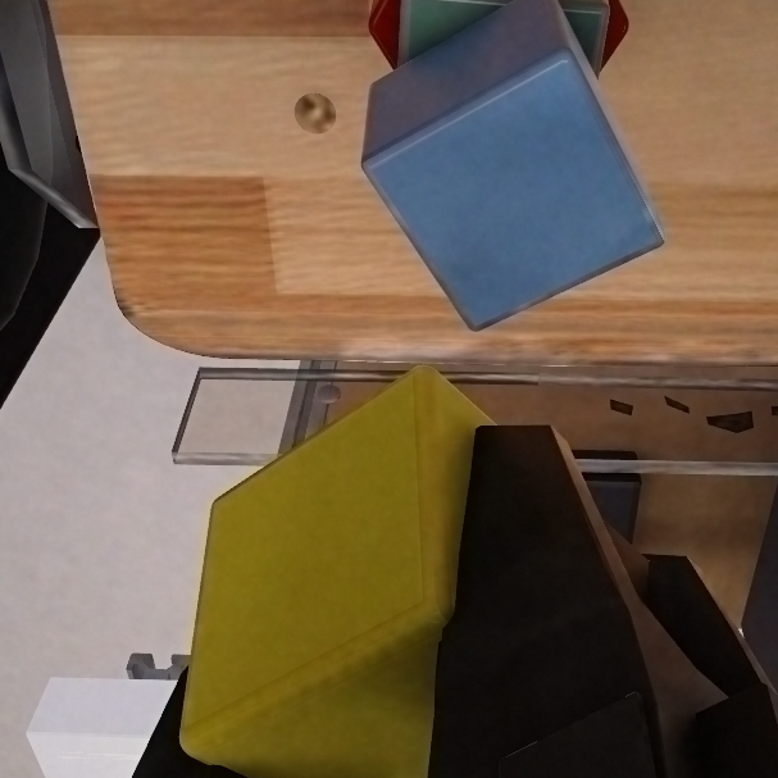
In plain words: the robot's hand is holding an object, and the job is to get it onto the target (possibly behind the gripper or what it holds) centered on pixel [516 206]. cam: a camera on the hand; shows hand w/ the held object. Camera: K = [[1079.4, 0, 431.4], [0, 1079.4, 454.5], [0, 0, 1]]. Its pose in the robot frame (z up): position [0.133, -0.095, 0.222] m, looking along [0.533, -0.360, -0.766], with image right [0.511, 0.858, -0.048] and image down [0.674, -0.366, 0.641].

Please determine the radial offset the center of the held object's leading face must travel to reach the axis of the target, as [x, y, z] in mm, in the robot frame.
[-5.3, 15.9, 0.0]
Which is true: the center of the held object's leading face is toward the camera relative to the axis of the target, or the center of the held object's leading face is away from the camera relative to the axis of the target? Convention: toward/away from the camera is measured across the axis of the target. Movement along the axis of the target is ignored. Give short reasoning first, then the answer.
Leading end at (408, 505), target at (516, 206)
Gap along the axis ≈ 42.1 mm
Pushed straight on, it lands at (429, 292)
Its miss has a component of 88.2 px away from the camera
Scale that way ≈ 6.86 px/mm
Offset = 88.2 / 6.86 = 12.9 mm
Answer: away
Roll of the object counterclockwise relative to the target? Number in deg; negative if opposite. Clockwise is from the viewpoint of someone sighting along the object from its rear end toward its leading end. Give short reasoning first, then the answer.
Across its leading end, its midline runs from (308, 564) to (521, 439)
Matched to the target, that would run from (295, 554) to (533, 452)
So it's rolled about 9° counterclockwise
Answer: 9
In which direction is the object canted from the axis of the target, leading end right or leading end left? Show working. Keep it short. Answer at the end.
Leading end at (408, 505)
20 mm back along its center line: (412, 669)
If it were straight, that would be at (394, 657)
The difference has a component of 17.5 px right
At about 11.1 px/mm, that's 17.5 / 11.1 = 1.6 mm
Its rear end leans asin(1.6 / 20) = 5° that way, so its leading end points left
Answer: left
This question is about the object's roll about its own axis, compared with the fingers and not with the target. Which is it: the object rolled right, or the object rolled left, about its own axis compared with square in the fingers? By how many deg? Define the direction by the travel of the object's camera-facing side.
right, 2 degrees
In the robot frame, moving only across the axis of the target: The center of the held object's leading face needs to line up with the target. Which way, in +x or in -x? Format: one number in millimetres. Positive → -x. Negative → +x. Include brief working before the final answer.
Move right ≈ 10.8 mm, along [0.52, 0.85, 0.00]
Move away from the camera ≈ -12.9 mm, along [0.85, -0.52, 0.00]
x: 10.8 × 0.52 + -12.9 × 0.85 = -5.3 mm
Answer: 5.3
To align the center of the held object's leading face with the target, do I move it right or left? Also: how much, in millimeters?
right, 10.8 mm
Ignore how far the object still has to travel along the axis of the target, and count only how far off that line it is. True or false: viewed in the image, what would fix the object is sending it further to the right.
True
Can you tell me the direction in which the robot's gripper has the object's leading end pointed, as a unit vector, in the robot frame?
[-0.12, -0.02, -0.99]
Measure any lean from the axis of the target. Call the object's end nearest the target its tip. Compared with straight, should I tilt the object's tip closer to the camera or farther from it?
Farther from the camera.
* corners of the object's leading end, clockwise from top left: (206, 496), (424, 351), (604, 514), (396, 624)
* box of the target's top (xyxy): [355, 46, 671, 339]
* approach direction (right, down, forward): [0.05, -0.64, 0.77]
